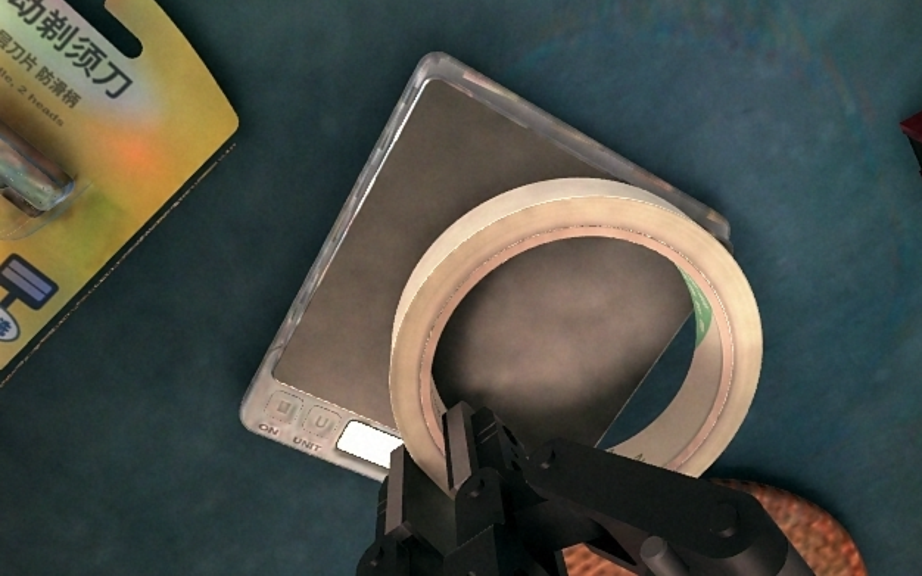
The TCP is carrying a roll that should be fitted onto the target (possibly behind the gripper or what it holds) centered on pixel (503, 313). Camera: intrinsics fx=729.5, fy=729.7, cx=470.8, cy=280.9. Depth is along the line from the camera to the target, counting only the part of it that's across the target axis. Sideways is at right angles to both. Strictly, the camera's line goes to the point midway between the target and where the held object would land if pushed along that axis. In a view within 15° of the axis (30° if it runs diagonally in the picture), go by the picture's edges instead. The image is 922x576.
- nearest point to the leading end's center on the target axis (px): (506,321)
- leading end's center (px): (564,345)
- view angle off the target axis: 26 degrees
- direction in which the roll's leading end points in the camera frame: [-0.07, -0.36, 0.93]
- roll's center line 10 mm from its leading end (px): (571,361)
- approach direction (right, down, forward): [-0.11, -0.38, 0.92]
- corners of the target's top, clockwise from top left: (429,67), (741,247), (559,501), (264,380)
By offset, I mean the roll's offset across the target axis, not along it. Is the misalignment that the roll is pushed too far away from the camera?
Yes
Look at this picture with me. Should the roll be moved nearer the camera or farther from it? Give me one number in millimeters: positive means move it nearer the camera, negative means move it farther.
+14.4 mm
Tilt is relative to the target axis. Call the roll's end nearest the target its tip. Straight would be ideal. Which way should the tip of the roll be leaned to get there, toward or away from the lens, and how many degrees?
Toward the lens, 2°
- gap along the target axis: 5.2 mm
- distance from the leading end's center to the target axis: 19.0 mm
